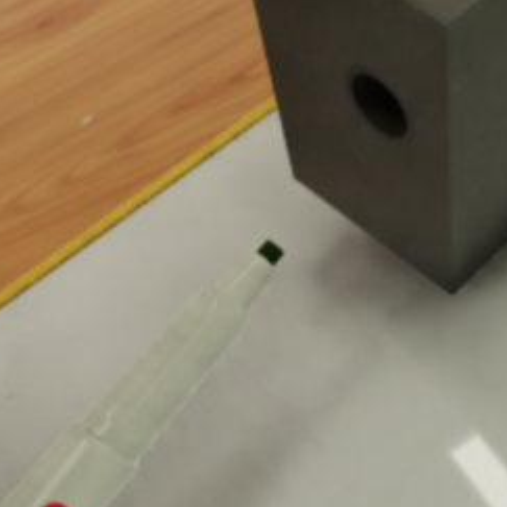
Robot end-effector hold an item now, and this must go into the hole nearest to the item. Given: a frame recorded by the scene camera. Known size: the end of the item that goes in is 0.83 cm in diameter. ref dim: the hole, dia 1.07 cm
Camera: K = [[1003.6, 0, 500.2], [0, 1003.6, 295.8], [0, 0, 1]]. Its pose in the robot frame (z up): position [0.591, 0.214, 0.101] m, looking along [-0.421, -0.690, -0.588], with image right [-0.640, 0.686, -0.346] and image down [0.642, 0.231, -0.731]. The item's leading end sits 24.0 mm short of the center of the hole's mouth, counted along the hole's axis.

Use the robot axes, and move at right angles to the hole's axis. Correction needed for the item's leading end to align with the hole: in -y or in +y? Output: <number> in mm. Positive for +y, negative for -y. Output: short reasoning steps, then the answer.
Move down in the image ≈ -5.6 mm, along [0.00, 0.47, -0.88]
Move away from the camera ≈ -2.9 mm, along [0.00, -0.88, -0.47]
y: -5.6 × 0.47 + -2.9 × -0.88 = -0.1 mm
Final answer: -0.1
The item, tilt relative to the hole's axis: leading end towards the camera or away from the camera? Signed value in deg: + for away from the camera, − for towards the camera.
-6
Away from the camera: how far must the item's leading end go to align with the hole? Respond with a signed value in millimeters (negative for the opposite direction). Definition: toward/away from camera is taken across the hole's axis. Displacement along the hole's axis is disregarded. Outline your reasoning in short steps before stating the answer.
Leading end at (275, 246), hole at (379, 106)
Gap along the axis ≈ 24.0 mm
Pushed straight in, it lands at (397, 143)
Its miss has a component of 9.1 px away from the camera
Scale that way ≈ 3.16 px/mm
Offset = 9.1 / 3.16 = 2.9 mm
Final answer: -2.9
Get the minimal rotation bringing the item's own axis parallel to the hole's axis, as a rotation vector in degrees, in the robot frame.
[0, -11, 1]
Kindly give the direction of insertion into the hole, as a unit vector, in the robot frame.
[-1.00, 0.00, 0.00]
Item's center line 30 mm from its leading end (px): (122, 426)
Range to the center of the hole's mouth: 14.5 cm
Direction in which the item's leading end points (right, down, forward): [0.57, -0.76, 0.29]
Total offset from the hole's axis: 6.3 mm
